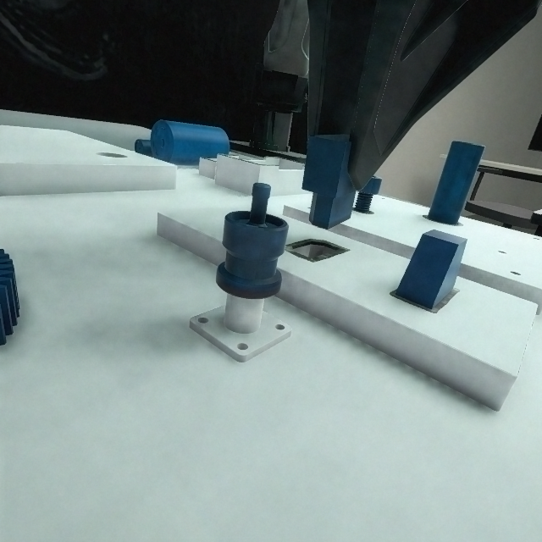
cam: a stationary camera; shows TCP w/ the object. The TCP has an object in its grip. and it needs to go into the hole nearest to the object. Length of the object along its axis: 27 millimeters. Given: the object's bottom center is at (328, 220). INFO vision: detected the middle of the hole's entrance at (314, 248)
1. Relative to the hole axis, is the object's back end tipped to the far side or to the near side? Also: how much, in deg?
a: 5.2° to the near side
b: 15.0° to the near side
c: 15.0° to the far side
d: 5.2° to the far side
a

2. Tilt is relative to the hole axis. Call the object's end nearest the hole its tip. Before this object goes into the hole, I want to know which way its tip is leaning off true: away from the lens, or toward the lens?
Away from the lens
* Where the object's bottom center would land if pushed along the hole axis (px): (322, 243)

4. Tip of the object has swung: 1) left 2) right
2

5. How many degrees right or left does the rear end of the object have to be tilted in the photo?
1.9° right.

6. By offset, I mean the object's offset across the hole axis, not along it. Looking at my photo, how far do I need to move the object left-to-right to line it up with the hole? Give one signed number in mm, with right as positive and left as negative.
-3 mm

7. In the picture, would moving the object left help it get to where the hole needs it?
Yes

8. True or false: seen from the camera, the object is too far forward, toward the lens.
False

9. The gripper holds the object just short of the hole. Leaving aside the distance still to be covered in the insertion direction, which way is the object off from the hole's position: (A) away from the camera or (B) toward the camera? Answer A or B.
A
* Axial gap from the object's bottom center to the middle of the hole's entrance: 9 mm
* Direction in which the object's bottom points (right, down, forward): [-0.10, 0.88, 0.46]
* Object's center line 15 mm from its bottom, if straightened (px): (337, 175)
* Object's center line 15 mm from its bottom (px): (336, 176)
